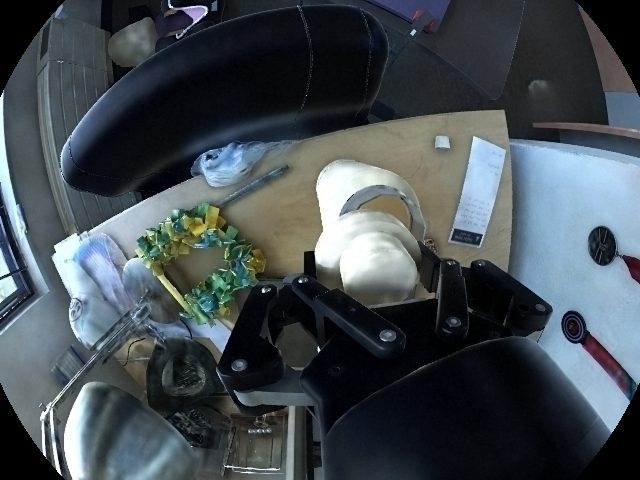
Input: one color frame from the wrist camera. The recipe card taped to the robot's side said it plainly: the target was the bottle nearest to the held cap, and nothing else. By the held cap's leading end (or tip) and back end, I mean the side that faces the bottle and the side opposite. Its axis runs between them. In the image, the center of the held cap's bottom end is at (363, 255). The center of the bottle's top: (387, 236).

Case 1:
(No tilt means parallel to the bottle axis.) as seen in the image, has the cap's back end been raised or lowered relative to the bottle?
it's been lowered.

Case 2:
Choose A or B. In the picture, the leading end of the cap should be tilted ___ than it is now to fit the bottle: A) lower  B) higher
A

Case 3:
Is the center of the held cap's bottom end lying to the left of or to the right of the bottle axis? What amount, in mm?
18.0 mm left

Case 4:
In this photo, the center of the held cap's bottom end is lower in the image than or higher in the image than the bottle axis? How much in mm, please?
12.0 mm lower
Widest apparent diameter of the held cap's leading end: 98 px
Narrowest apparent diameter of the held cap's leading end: 82 px
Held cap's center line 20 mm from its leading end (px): (370, 270)
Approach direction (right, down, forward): [-0.04, -0.36, 0.93]
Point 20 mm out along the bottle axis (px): (396, 246)
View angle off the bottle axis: 27 deg
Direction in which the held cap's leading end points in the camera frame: [-0.04, -0.45, 0.89]
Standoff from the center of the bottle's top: 5.6 mm
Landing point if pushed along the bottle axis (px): (362, 251)
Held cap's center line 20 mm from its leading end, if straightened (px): (370, 268)
